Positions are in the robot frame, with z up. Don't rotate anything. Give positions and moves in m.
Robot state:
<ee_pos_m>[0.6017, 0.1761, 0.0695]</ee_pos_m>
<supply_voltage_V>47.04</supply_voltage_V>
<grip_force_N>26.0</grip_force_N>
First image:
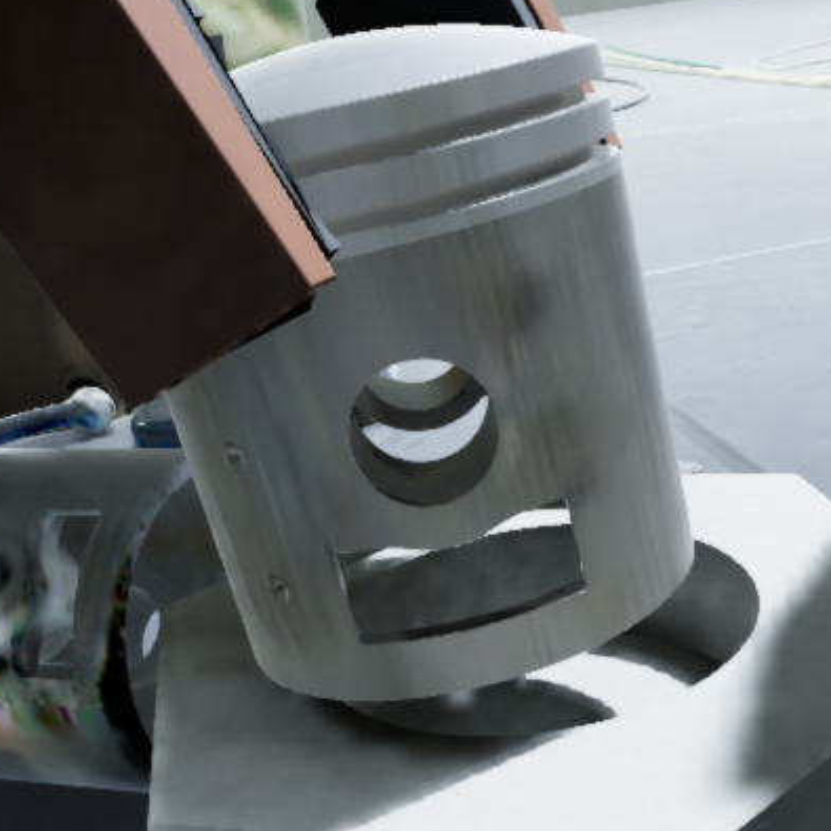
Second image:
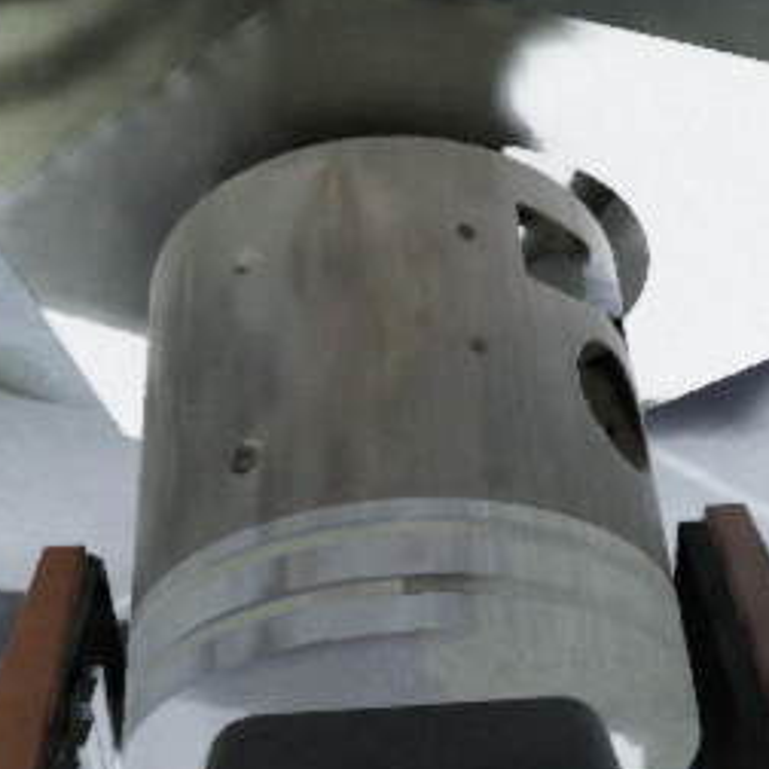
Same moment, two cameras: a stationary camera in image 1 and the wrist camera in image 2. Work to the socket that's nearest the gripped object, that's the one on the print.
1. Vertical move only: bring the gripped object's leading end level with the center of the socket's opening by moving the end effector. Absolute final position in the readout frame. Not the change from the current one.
[0.6017, 0.1761, 0.0636]
